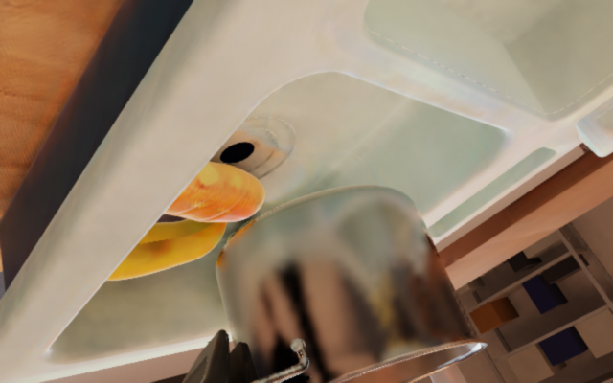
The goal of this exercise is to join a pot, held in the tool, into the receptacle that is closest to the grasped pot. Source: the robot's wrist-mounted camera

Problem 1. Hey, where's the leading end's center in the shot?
(315, 235)
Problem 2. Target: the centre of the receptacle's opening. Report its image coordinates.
(286, 251)
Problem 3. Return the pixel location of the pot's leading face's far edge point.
(325, 265)
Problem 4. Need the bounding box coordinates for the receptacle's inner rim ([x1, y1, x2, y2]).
[27, 56, 529, 371]
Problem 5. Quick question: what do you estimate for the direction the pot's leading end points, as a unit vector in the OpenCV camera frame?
[-0.30, -0.84, 0.46]
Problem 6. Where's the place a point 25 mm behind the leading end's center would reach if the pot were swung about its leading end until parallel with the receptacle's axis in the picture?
(339, 287)
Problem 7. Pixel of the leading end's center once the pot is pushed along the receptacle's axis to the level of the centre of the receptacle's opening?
(309, 223)
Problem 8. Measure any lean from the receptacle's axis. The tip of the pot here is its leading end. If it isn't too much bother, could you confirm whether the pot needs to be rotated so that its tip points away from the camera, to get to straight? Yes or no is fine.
No
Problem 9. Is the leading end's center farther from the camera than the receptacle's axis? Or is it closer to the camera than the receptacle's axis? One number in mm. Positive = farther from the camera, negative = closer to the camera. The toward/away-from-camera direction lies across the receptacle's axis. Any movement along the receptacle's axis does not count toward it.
-20
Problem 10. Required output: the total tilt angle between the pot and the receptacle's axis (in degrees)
7
